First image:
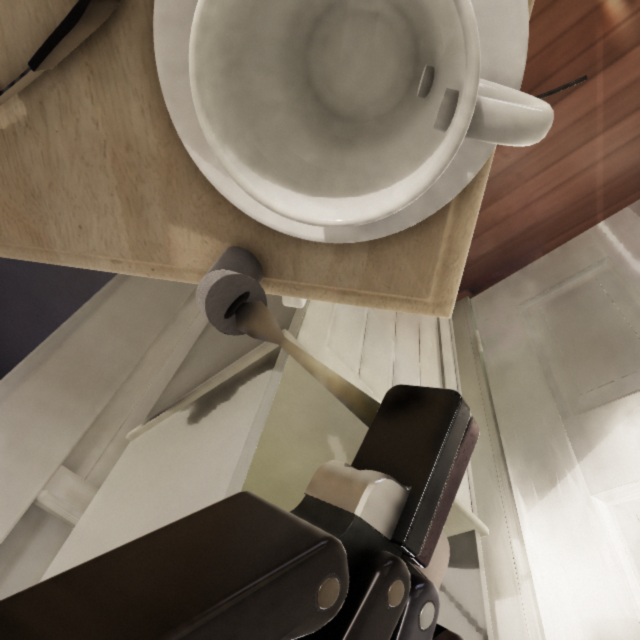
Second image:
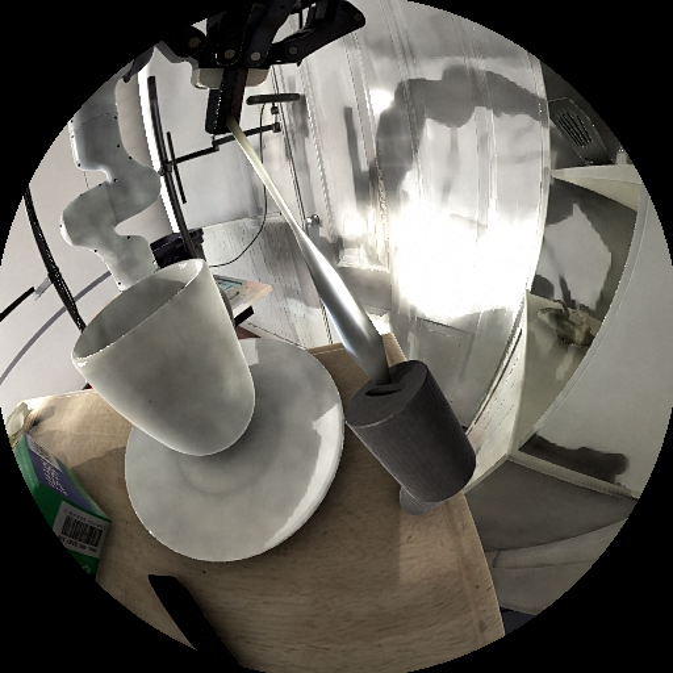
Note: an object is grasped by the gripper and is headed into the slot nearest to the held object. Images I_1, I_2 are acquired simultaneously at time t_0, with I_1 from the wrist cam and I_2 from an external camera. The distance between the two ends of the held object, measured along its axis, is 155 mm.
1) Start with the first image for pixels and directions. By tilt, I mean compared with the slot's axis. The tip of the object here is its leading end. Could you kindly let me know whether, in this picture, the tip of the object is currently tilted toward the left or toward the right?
The tip is tilted toward the left.

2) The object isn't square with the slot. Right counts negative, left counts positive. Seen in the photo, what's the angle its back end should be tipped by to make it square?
5°

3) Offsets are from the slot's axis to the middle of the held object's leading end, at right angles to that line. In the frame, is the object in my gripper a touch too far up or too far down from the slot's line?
down

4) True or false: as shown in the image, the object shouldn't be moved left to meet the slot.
False

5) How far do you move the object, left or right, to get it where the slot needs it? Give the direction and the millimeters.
1.2 mm left

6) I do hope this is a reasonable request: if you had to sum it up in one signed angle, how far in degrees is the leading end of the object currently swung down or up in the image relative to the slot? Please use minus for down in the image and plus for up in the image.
+6°

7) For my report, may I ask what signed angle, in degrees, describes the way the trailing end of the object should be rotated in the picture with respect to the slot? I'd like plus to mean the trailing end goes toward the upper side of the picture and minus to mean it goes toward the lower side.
+6°
